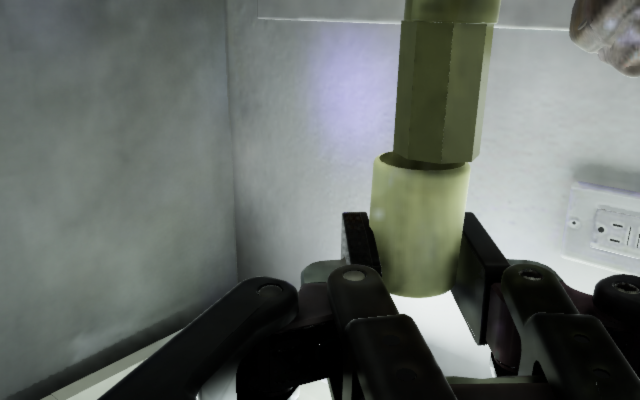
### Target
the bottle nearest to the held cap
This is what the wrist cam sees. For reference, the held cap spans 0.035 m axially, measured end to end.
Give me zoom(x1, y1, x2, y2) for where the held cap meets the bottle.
zoom(250, 50, 500, 300)
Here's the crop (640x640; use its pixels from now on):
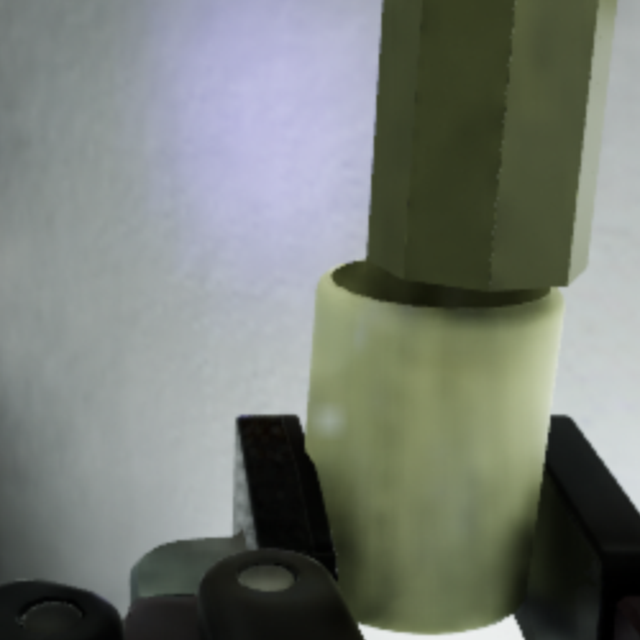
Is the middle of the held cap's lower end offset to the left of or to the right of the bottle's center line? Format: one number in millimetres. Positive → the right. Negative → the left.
-3
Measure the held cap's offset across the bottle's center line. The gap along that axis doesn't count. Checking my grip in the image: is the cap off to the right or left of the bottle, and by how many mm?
Left, 3 mm
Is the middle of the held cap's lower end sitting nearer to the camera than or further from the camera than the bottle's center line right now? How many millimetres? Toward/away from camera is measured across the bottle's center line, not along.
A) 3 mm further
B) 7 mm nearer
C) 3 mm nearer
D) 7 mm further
D
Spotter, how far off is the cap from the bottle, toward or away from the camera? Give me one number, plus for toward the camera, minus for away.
-7 mm
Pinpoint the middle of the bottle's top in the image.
(475, 263)
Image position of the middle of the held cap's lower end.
(439, 279)
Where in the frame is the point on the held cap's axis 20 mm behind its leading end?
(426, 463)
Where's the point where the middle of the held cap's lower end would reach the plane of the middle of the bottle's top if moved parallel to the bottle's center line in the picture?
(442, 245)
